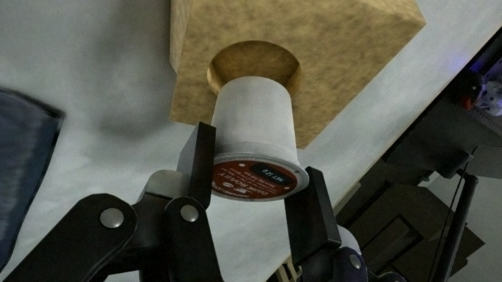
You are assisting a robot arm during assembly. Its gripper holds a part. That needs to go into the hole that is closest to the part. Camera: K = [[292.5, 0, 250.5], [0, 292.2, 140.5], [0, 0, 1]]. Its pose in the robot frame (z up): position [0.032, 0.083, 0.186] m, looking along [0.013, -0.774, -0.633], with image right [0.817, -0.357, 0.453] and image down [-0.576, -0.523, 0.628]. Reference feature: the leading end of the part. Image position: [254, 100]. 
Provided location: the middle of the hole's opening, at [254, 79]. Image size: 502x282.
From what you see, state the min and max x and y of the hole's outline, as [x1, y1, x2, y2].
[207, 40, 302, 109]

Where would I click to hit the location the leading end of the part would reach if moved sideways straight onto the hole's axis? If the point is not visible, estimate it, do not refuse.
[254, 82]

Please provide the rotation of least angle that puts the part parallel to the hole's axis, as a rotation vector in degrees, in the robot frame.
[-1, 2, -1]

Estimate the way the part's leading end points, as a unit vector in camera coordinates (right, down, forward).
[0.05, -0.85, 0.52]

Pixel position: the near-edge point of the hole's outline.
[255, 40]

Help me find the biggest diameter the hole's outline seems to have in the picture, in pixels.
95 px

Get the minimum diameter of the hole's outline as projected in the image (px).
69 px

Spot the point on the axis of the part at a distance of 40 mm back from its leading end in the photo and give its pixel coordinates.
[249, 172]

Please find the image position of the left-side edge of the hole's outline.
[207, 78]

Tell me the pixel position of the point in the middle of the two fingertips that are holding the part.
[253, 158]

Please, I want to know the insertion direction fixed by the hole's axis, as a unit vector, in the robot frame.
[0.51, 0.00, -0.86]

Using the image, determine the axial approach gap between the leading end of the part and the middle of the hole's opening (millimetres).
2 mm

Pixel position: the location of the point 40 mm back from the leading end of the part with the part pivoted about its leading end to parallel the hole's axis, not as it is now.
[252, 170]

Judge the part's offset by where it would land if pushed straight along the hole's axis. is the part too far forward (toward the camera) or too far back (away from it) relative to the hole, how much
too far back, 13 mm

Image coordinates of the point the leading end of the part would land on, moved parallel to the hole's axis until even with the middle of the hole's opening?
[254, 98]

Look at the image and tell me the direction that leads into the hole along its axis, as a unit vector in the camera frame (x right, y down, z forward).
[0.03, -0.83, 0.55]

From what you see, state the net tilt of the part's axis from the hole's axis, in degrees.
2.7°
